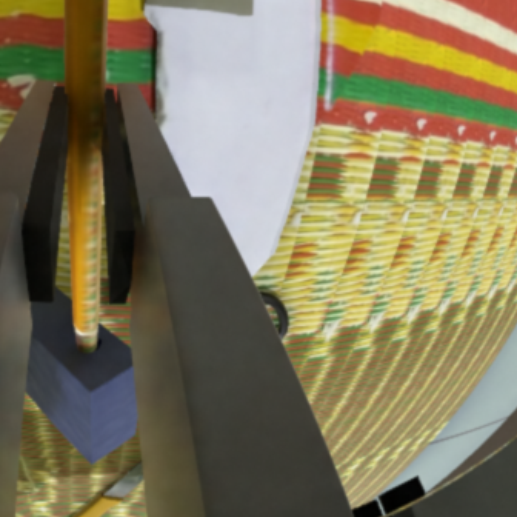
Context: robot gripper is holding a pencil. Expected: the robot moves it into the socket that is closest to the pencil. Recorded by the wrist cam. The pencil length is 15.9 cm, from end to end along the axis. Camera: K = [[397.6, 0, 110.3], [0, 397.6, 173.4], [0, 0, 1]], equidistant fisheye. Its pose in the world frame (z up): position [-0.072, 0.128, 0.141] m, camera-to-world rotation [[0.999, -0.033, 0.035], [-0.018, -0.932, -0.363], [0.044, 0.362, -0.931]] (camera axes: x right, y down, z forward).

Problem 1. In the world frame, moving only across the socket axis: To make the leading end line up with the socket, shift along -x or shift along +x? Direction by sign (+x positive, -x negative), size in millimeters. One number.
0.7
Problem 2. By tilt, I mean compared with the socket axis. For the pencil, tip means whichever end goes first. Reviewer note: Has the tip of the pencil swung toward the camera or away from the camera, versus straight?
The tip has swung 12.4° away from the camera.
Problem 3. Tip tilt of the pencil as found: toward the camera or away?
As found, the tip is tilted 12.4° away from the camera.
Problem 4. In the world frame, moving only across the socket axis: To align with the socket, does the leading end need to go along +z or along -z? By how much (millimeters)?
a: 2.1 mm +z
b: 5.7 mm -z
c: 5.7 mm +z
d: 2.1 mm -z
d
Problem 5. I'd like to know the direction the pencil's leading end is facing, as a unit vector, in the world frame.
[-0.04, -0.98, -0.21]
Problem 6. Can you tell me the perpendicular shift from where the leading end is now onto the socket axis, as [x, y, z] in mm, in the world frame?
[0.7, 0.0, -2.1]
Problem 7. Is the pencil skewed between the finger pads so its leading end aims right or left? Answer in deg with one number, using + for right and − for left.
1.4
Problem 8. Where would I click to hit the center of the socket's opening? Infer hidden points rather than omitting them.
[88, 342]
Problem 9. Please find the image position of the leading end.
[86, 346]
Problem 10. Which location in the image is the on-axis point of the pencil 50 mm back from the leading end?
[85, 238]
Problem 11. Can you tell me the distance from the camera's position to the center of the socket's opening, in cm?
13.8 cm
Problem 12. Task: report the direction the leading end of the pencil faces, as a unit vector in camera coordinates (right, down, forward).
[-0.04, 0.83, 0.55]
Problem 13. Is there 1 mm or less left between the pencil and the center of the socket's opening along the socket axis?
yes
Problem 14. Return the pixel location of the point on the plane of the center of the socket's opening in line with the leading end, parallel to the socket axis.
[86, 347]
